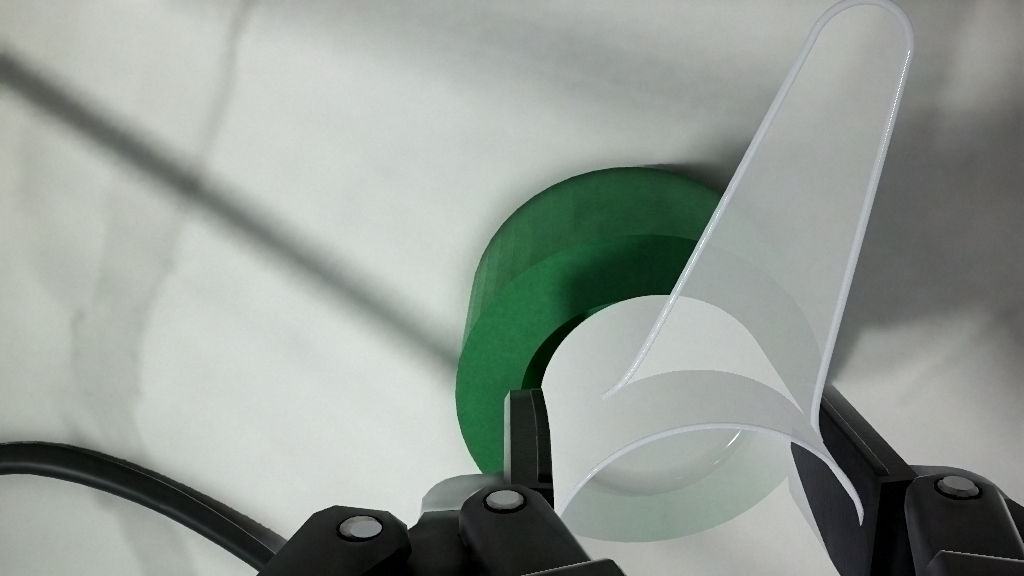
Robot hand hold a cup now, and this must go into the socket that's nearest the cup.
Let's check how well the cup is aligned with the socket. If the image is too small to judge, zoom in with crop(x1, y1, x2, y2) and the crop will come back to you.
crop(300, 36, 840, 576)
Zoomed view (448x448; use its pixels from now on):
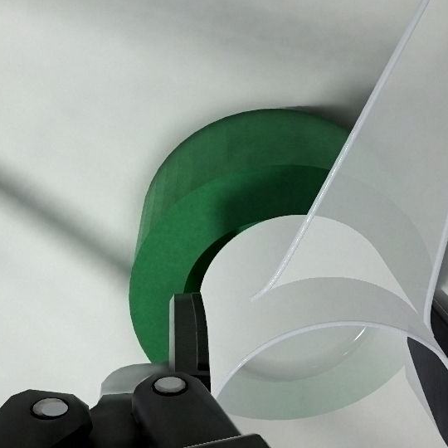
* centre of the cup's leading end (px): (292, 295)

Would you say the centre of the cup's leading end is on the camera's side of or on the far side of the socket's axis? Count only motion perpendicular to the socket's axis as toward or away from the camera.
camera's side
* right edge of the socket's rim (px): (378, 291)
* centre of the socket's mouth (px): (279, 304)

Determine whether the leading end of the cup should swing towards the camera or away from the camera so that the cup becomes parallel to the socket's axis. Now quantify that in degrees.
1 degree towards
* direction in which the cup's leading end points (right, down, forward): [-0.03, -0.42, 0.91]
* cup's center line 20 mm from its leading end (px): (307, 344)
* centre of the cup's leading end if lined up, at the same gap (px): (280, 312)
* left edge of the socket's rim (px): (184, 317)
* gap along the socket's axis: 3.0 mm
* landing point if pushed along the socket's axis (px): (290, 288)
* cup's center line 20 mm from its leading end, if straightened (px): (300, 347)
